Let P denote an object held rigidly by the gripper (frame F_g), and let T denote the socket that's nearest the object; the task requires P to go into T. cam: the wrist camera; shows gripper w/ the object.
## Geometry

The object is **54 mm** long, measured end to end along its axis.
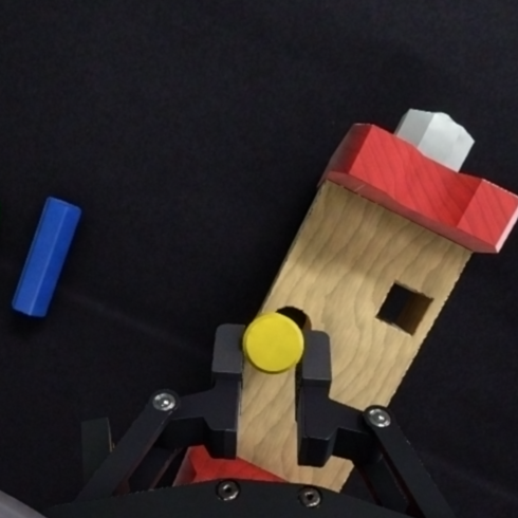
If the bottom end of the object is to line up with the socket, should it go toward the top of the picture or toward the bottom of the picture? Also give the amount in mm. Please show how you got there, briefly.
Leading end at (270, 333), socket at (289, 328)
Gap along the axis ≈ 7.8 mm
Pushed straight in, it lands at (270, 330)
Its miss has a component of 2.0 px toward the bottom of the picture
Scale that way ≈ 2.66 px/mm
Offset = 2.0 / 2.66 = 0.8 mm
Final answer: Up, 0.8 mm
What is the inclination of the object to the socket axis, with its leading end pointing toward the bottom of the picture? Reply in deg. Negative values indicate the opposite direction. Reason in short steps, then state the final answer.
Leading end at (270, 333)
50 mm back along its center line: (272, 343)
If it were straight, that would be at (268, 366)
The difference has a component of 22.4 px toward the top of the picture
At about 3.72 px/mm, that's 22.4 / 3.72 = 6.0 mm
Its rear end leans asin(6.0 / 50) = 7° that way, so its leading end points toward the bottom of the picture
Final answer: +7
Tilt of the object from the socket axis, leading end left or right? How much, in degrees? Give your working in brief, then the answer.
Leading end at (270, 333)
50 mm back along its center line: (272, 343)
If it were straight, that would be at (268, 366)
The difference has a component of 4.2 px right
At about 3.8 px/mm, that's 4.2 / 3.8 = 1.1 mm
Its rear end leans asin(1.1 / 50) = 1° that way, so its leading end points left
Final answer: Left, 1°
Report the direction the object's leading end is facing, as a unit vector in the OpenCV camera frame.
[0.03, -0.03, 1.00]
